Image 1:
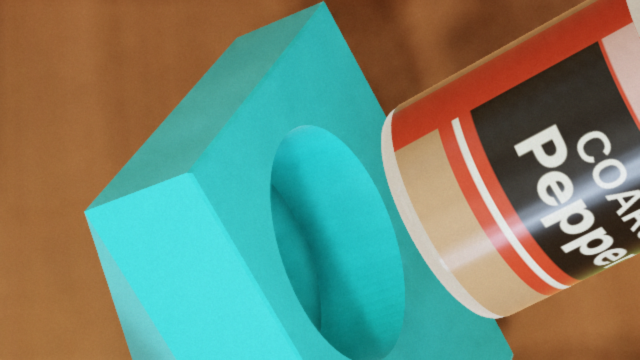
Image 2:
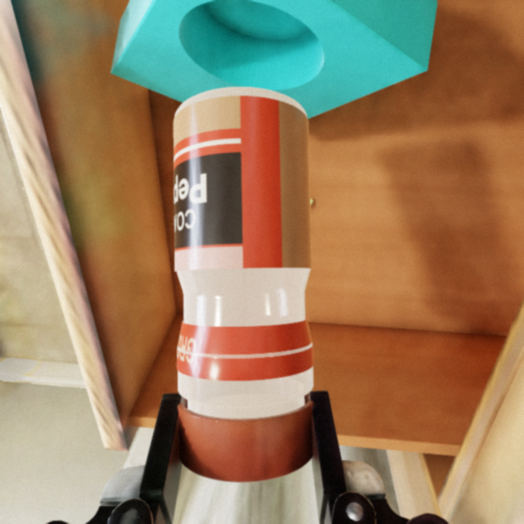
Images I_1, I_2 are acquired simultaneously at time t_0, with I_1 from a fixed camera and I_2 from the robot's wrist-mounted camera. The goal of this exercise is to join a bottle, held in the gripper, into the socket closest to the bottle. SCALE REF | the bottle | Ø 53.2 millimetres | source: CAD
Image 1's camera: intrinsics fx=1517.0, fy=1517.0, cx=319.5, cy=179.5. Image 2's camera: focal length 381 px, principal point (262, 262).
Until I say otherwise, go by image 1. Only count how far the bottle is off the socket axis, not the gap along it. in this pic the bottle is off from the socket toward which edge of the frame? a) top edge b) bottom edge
b
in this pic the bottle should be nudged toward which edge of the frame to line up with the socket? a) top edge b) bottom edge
a
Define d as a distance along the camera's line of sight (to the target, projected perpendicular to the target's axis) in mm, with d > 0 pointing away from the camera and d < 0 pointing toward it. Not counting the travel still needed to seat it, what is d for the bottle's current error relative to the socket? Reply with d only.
1.9
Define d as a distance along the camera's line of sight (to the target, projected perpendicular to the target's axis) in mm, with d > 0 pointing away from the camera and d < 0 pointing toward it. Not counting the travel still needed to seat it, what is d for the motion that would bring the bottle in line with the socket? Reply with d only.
-1.9
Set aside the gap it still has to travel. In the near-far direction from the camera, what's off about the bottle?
It's too far from the camera.
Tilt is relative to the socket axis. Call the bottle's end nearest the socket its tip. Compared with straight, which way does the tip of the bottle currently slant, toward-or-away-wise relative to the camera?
Toward the camera
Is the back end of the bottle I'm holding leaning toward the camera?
No.
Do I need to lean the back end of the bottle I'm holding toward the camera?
Yes.
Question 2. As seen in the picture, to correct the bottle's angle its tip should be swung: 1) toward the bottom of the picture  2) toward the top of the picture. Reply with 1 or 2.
2
